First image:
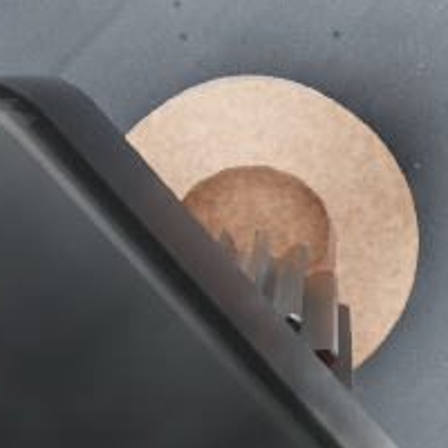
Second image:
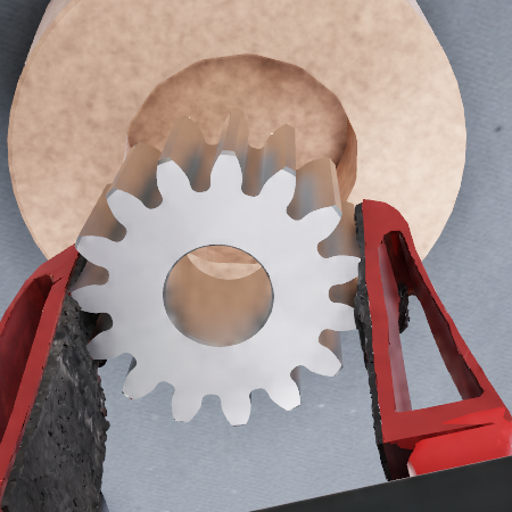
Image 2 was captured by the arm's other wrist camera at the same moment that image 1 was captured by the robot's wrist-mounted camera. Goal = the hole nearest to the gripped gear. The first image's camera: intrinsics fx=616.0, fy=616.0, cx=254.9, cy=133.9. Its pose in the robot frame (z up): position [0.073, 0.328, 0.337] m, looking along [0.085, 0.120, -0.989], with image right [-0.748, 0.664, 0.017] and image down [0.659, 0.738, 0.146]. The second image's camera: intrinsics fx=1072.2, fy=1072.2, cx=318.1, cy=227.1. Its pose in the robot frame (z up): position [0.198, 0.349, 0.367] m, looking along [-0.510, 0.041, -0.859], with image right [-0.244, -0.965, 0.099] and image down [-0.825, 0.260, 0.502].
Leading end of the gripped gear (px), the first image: x=248, y=318
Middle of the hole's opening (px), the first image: x=251, y=249
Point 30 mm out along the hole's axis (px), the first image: x=252, y=297
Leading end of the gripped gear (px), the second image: x=228, y=236
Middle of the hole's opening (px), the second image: x=241, y=164
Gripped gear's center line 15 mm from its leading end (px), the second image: x=222, y=269
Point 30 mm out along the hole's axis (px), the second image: x=248, y=246
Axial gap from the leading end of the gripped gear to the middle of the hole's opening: 31.0 mm
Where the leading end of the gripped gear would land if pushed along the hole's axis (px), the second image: x=223, y=152
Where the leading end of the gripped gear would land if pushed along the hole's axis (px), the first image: x=247, y=265

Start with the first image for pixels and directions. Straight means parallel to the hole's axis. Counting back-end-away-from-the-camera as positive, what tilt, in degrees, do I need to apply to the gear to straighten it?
-8.7 degrees

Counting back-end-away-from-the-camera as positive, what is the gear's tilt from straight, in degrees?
8.7 degrees

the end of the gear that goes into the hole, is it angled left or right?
right

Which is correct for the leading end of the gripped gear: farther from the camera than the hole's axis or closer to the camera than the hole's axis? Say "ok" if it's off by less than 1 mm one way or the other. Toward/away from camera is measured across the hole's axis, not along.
Farther

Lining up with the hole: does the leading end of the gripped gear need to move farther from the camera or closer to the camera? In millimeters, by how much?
4.2 mm closer

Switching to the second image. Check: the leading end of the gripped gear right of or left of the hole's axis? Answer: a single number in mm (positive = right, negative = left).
-3.2
